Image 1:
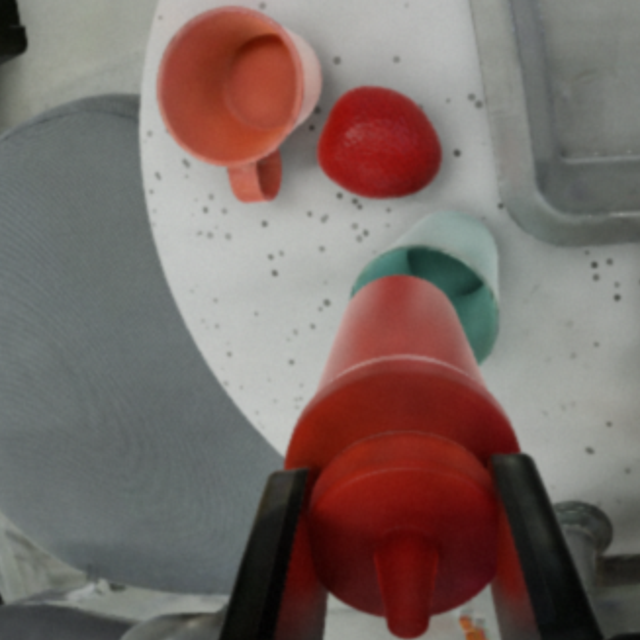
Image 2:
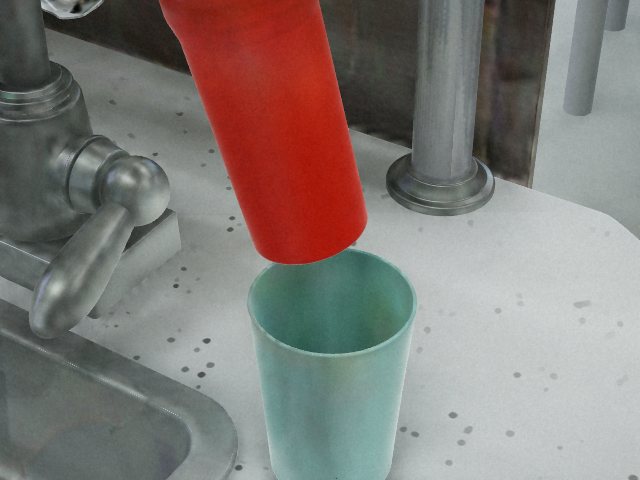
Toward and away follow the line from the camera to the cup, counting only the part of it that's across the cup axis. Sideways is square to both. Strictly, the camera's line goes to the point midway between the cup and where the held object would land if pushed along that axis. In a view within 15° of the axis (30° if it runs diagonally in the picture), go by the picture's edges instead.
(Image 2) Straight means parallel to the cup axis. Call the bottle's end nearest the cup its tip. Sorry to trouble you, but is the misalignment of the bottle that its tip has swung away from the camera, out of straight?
No
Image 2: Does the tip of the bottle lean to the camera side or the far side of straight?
It leans to the camera side, by 4°.
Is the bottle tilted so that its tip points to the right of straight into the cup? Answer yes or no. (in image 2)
yes
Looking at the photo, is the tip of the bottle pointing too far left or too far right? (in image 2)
It's pointing too far right.
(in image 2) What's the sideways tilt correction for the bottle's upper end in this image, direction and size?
Right, 14°
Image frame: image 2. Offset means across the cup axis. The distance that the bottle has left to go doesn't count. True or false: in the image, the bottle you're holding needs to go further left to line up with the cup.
False
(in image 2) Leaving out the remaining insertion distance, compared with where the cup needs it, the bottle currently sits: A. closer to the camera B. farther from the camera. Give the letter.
A
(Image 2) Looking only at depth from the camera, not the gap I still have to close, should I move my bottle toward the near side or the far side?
Toward the far side.
